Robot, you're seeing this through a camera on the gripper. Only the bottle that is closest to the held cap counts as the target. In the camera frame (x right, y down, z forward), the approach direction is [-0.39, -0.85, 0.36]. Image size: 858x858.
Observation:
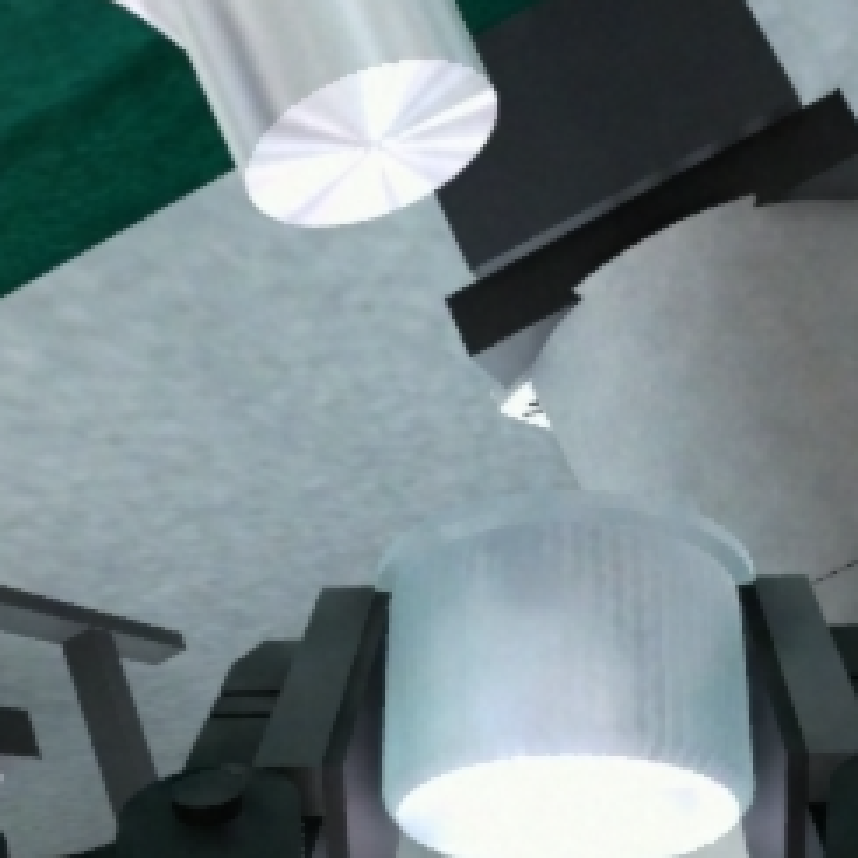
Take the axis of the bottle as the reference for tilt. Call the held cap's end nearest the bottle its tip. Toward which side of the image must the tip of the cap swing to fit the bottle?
Left
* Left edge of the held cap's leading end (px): [383, 600]
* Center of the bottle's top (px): [374, 148]
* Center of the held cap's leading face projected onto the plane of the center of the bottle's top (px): [390, 182]
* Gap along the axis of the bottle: 45.7 mm
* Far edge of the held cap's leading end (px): [583, 659]
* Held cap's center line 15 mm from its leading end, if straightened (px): [630, 733]
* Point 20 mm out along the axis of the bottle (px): [449, 319]
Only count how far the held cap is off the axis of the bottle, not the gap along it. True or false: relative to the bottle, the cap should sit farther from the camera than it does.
False
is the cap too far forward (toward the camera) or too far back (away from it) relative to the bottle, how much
too far back, 7.3 mm
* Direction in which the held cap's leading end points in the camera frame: [-0.01, -0.83, 0.56]
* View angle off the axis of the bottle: 59°
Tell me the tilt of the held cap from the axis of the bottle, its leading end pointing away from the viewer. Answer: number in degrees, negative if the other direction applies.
14
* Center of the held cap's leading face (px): [565, 582]
